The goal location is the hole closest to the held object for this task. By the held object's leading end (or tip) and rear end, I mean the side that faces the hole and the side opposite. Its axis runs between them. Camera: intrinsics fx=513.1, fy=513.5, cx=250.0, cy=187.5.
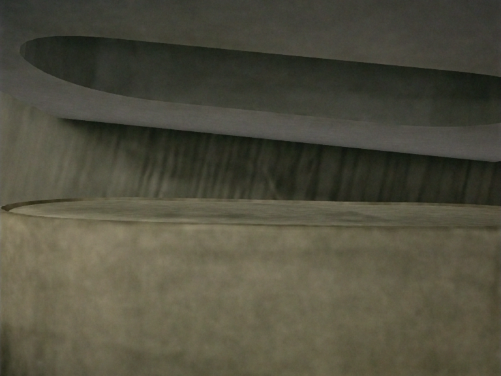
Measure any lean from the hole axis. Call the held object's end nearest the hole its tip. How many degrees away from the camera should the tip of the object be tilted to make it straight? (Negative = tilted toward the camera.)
5.6°
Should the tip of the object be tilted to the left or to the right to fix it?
The tip should be tilted to the right.
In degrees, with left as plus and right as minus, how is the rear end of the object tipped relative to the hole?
-5.0°
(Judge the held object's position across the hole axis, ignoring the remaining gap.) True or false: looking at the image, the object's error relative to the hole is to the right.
True
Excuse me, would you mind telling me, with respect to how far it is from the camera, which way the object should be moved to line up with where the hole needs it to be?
Farther from the camera
